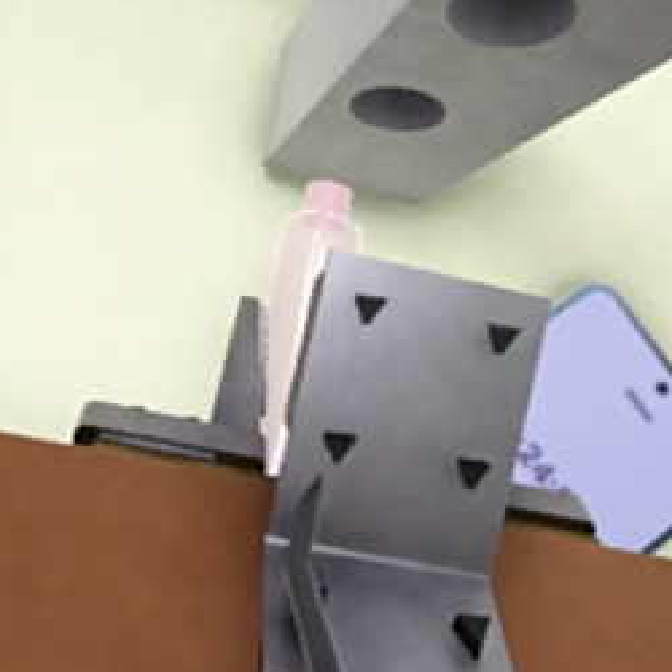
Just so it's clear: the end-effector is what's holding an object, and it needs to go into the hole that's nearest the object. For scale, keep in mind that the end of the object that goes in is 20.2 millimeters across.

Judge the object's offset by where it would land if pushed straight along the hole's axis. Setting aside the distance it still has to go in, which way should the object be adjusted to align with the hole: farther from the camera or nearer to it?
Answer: Nearer
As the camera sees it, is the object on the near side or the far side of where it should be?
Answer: the far side
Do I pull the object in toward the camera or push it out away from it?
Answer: Pull it in toward the camera, 4.4 mm.
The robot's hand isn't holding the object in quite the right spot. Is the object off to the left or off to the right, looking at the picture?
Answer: It's off to the left.
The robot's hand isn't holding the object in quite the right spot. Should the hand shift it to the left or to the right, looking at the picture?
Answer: It should shift it to the right.
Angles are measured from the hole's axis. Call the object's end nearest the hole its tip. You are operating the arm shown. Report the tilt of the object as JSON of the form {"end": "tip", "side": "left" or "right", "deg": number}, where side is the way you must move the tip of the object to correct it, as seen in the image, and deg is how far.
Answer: {"end": "tip", "side": "left", "deg": 2}
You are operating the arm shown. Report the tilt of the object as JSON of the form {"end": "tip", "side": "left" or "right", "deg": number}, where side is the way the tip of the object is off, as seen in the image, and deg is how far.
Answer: {"end": "tip", "side": "right", "deg": 2}
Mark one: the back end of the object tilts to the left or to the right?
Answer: left
